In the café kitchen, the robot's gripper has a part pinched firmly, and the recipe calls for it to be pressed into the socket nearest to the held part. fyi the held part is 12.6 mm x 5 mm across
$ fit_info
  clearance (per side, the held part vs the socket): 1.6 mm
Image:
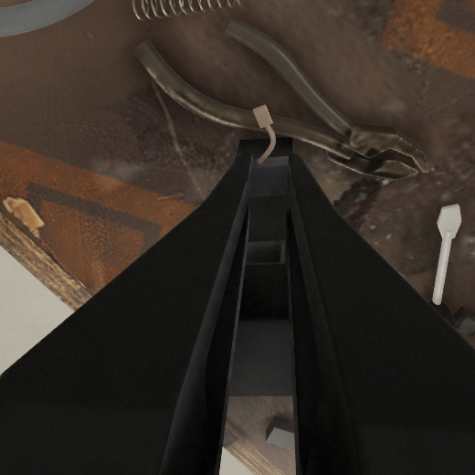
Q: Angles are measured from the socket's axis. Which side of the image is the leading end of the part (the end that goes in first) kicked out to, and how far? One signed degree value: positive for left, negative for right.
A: 6°
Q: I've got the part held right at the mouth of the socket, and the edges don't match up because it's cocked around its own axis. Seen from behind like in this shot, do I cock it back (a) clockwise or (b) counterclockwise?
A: a
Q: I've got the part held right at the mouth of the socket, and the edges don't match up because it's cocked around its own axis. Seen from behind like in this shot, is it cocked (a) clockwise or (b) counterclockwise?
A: b
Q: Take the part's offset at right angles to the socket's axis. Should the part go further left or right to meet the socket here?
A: left
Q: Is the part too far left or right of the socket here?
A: right
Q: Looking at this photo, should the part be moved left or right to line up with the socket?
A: It should be moved left.
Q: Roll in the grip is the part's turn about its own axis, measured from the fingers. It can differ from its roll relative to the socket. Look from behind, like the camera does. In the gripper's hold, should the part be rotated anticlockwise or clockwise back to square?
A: It should be rotated clockwise by 10 degrees.
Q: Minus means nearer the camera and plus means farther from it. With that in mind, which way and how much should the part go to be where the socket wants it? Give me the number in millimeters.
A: -0.9 mm
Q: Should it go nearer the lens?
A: Yes
